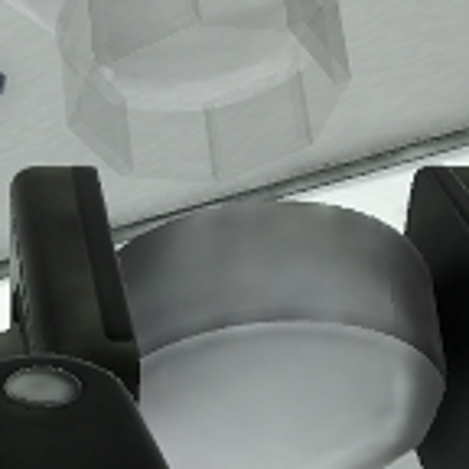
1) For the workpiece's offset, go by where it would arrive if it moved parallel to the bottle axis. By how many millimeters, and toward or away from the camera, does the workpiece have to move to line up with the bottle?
5.9 mm toward the camera.
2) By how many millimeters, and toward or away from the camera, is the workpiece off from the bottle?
5.9 mm away from the camera.
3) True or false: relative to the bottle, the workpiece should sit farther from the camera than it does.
False
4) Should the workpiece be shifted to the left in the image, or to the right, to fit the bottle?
It should be shifted to the left.
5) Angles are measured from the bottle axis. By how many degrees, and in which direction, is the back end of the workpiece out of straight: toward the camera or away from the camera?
2°, toward the camera
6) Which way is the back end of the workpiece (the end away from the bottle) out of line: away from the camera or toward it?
Toward it
